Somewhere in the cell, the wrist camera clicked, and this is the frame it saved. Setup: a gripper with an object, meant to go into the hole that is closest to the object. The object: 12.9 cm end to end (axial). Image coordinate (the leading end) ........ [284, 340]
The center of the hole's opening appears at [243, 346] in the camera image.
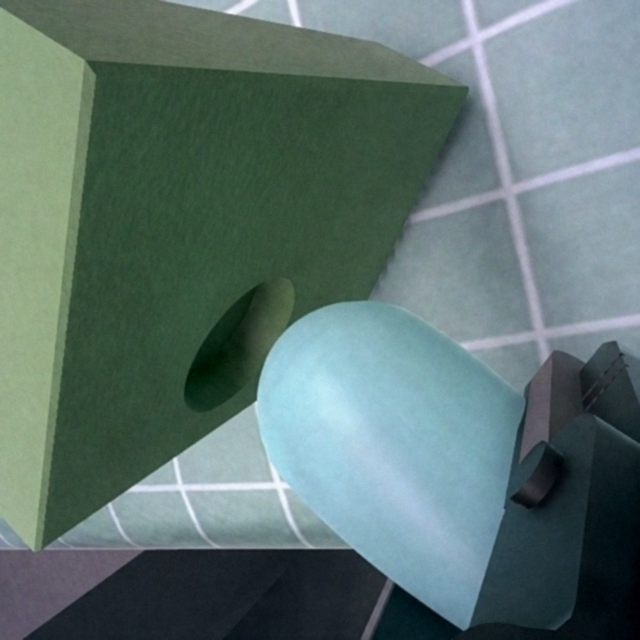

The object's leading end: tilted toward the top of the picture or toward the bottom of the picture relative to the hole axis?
Up
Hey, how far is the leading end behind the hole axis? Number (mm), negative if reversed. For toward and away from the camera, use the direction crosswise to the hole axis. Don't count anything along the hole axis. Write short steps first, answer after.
Leading end at [284, 340], hole at [243, 346]
Gap along the axis ≈ 13.0 mm
Pushed straight in, it lands at [226, 297]
Its miss has a component of 43.6 px toward the viewer
Scale that way ≈ 2.28 px/mm
Offset = 43.6 / 2.28 = 19.1 mm
Answer: -19.1
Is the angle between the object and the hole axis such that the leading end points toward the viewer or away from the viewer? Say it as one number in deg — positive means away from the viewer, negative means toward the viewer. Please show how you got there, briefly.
If it were straight, the object would be seen about 71° from end-on
It's seen about 69° from end-on
Its back end leans 71 - 69 = 2° toward the viewer, so its leading end points away from the viewer
Answer: 2
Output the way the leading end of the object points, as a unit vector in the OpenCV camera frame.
[-0.73, -0.59, 0.33]
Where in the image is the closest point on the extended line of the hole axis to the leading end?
[292, 384]
